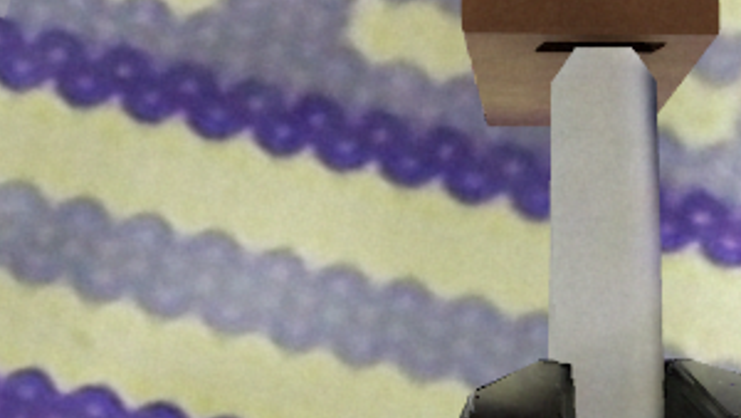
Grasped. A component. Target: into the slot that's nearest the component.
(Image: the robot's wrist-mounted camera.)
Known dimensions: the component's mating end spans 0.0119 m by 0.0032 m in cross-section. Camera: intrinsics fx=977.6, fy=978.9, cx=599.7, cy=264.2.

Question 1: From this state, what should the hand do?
Twist the component 6° clockwise, as seen from its tail end. Then guide it straight in.
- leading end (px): (603, 49)
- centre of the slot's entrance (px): (599, 47)
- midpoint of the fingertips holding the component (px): (614, 378)
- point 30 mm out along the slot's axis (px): (602, 336)
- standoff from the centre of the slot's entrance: 0.2 mm
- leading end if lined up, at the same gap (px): (599, 49)
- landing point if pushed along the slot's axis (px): (603, 46)
